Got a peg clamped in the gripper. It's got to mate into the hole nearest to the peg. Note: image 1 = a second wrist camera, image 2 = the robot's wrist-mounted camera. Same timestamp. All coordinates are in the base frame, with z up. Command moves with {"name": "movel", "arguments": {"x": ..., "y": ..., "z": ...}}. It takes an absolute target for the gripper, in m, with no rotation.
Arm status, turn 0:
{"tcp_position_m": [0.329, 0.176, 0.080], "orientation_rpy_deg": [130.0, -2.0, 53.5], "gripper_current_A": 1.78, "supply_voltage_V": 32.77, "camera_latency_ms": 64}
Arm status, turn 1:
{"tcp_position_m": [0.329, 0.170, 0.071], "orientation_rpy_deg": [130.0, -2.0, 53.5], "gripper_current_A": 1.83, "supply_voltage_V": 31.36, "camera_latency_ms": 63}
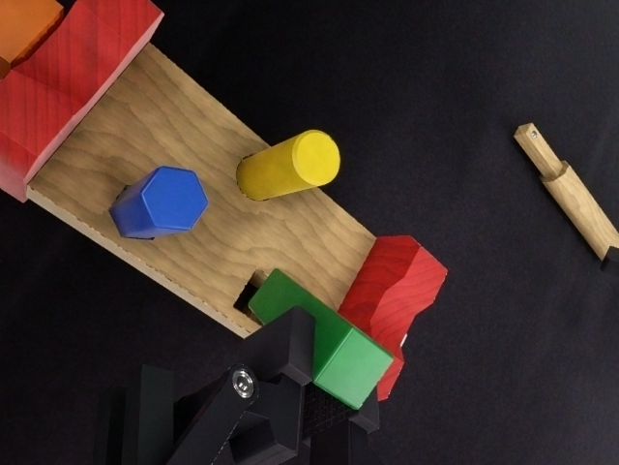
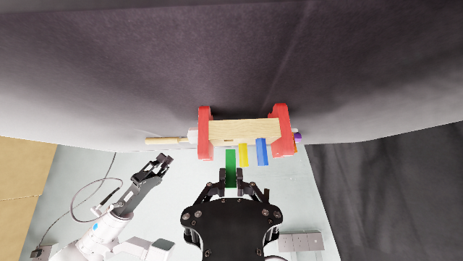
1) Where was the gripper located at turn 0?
[0.329, 0.176, 0.080]

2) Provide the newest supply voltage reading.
31.36 V
